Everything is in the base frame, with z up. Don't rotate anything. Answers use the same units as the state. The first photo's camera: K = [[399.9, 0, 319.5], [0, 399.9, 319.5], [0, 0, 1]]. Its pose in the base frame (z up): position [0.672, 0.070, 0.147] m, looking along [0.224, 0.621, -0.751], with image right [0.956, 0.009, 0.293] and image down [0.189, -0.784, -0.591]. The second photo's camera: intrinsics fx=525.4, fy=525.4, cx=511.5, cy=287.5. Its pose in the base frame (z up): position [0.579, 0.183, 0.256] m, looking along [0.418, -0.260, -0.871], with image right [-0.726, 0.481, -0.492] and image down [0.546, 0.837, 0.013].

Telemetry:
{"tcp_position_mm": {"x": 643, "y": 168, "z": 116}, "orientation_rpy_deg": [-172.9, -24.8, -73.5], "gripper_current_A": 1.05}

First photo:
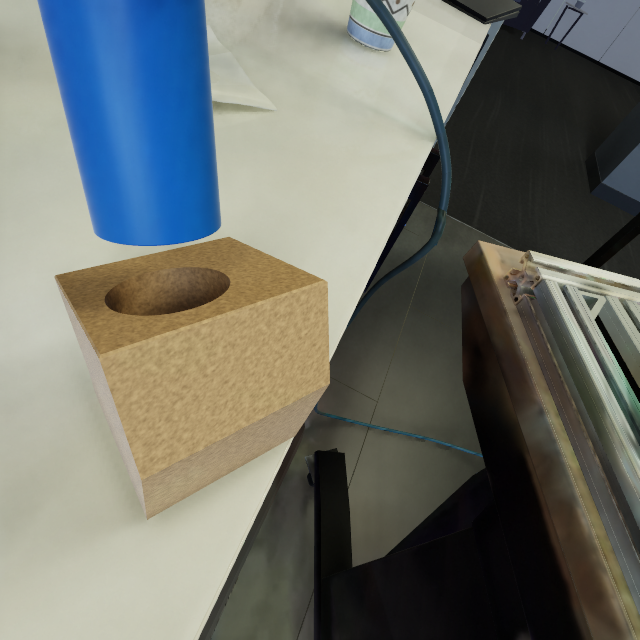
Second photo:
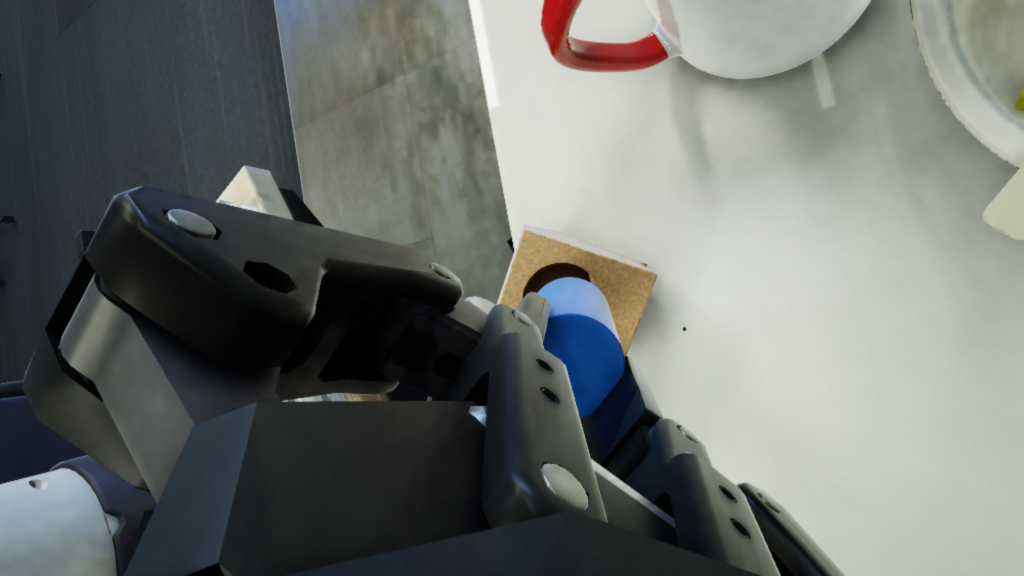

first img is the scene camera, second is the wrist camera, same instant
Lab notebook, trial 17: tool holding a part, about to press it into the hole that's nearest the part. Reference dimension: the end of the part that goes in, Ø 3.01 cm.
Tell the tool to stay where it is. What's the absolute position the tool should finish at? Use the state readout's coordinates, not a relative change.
{"x": 643, "y": 168, "z": 116}
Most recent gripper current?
1.05 A
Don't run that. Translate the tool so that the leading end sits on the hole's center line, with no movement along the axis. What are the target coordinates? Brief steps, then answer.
Now at {"x": 643, "y": 168, "z": 116}
Move by {"x": 0, "y": -3, "z": 1}
x: 643 + 0 = 643
y: 168 - 3 = 165
z: 116 + 1 = 117
Answer: {"x": 643, "y": 165, "z": 117}
